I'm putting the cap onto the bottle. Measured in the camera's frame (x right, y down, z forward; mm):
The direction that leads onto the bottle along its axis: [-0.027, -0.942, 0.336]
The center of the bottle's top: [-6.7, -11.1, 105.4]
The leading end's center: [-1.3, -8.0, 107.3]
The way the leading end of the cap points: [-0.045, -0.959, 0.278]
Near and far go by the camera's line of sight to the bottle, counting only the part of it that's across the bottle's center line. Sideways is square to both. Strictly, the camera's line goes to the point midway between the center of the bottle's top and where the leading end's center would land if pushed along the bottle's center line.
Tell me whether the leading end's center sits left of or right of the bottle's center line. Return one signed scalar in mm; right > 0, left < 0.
+5.4
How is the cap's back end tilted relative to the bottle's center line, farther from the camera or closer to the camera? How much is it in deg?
3 deg farther
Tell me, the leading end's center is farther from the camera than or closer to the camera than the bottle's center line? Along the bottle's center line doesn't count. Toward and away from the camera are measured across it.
farther
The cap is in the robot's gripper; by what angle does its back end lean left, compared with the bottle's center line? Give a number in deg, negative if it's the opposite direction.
-1
